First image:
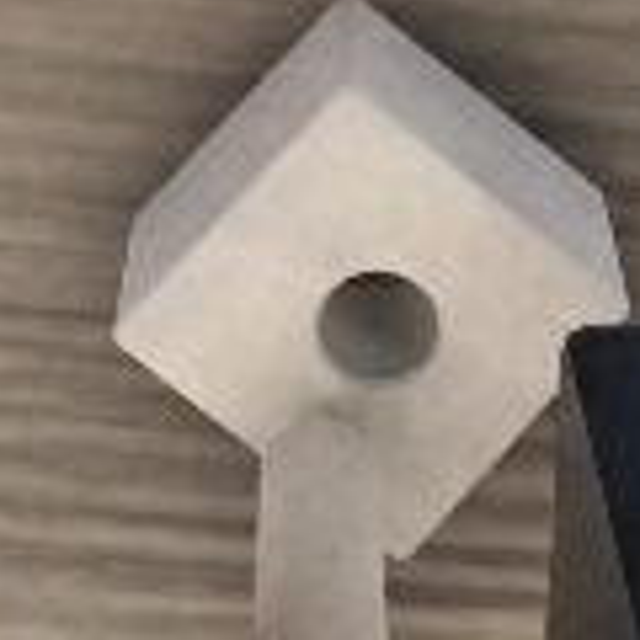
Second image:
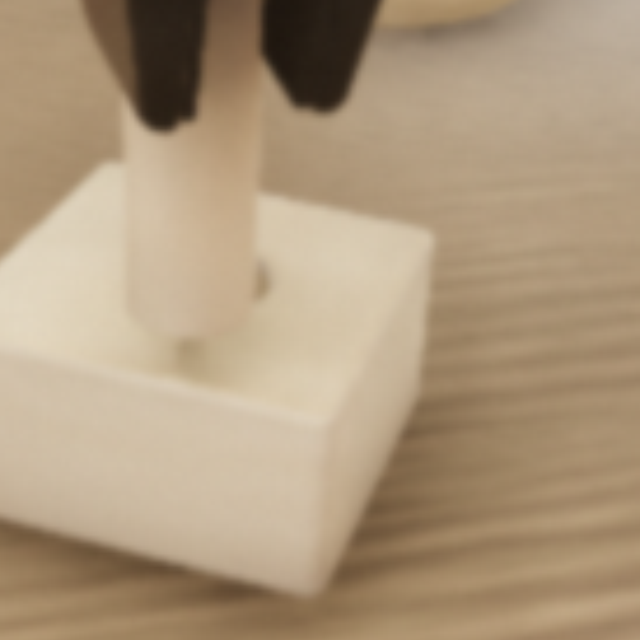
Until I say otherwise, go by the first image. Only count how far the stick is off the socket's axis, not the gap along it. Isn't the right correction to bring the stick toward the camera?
Yes

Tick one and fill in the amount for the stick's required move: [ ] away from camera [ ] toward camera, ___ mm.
Toward camera, 9 mm

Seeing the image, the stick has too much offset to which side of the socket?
The left

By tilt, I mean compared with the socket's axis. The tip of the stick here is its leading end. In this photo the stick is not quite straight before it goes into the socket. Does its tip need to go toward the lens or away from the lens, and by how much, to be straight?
Toward the lens, 2°
